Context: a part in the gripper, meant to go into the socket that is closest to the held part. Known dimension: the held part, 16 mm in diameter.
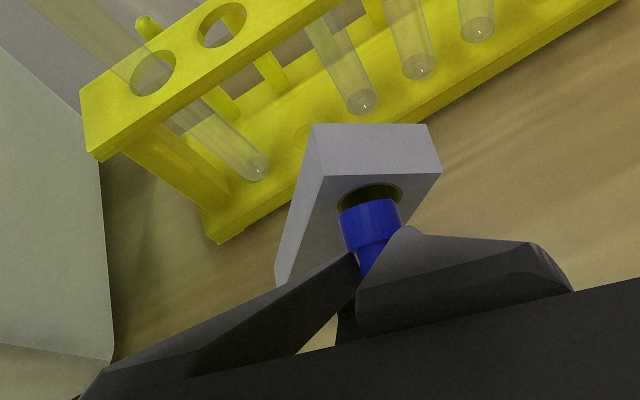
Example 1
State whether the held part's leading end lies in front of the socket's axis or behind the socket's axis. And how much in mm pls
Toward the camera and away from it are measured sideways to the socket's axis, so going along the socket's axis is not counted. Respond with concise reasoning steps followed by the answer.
Leading end at (365, 208), socket at (369, 201)
Gap along the axis ≈ 5.1 mm
Pushed straight in, it lands at (361, 193)
Its miss has a component of 9.7 px toward the viewer
Scale that way ≈ 1.77 px/mm
Offset = 9.7 / 1.77 = 5.5 mm
Answer: in front, 5.5 mm
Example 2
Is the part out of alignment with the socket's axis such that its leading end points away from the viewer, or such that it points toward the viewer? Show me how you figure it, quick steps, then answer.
Leading end at (365, 208)
10 mm back along its center line: (376, 244)
If it were straight, that would be at (374, 241)
The difference has a component of 4.4 px away from the viewer
At about 1.57 px/mm, that's 4.4 / 1.57 = 2.8 mm
Its rear end leans asin(2.8 / 10) = 16° that way, so its leading end points toward the viewer
Answer: toward
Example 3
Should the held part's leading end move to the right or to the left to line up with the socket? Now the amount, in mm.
right, 1.6 mm
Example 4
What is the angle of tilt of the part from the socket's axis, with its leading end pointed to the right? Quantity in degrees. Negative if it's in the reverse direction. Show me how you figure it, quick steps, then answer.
Leading end at (365, 208)
10 mm back along its center line: (376, 244)
If it were straight, that would be at (374, 241)
The difference has a component of 1.7 px to the right
At about 3.84 px/mm, that's 1.7 / 3.84 = 0.4 mm
Its rear end leans asin(0.4 / 10) = 2° that way, so its leading end points to the left
Answer: -2
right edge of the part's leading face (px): (394, 200)
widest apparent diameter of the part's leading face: 60 px
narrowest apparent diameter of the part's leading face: 13 px
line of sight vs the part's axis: 78°
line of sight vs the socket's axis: 61°
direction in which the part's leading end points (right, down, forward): [-0.26, -0.93, 0.25]
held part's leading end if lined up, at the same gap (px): (373, 216)
